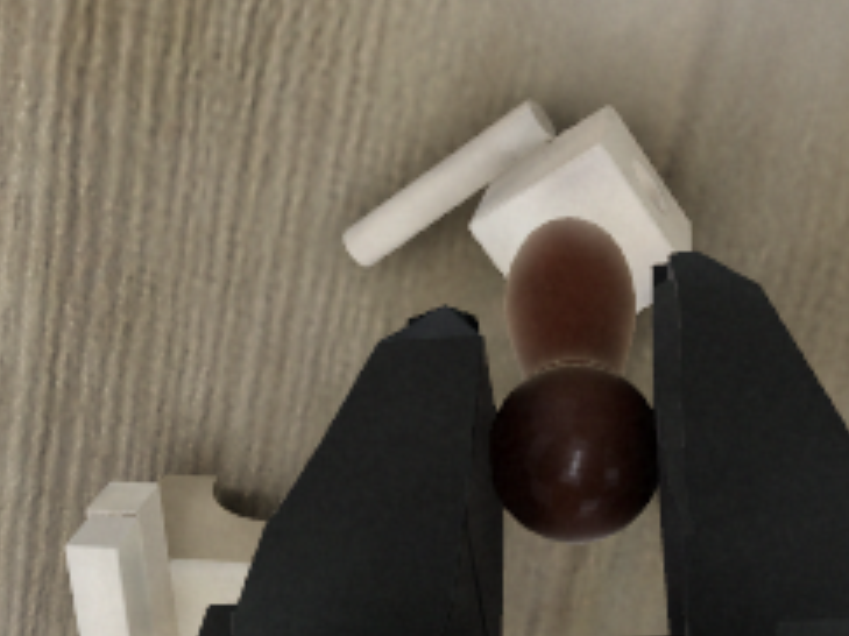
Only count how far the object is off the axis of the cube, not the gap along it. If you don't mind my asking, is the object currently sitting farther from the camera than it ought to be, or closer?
closer
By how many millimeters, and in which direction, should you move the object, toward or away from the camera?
5.5 mm away from the camera
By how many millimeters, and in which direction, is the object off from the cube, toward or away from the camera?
5.5 mm toward the camera
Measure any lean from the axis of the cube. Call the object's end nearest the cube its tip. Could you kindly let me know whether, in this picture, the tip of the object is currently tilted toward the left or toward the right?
The tip is tilted toward the left.
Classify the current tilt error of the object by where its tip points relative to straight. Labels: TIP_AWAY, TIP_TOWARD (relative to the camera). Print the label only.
TIP_AWAY
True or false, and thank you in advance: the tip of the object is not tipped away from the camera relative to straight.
False
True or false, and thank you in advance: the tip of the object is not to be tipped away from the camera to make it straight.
True
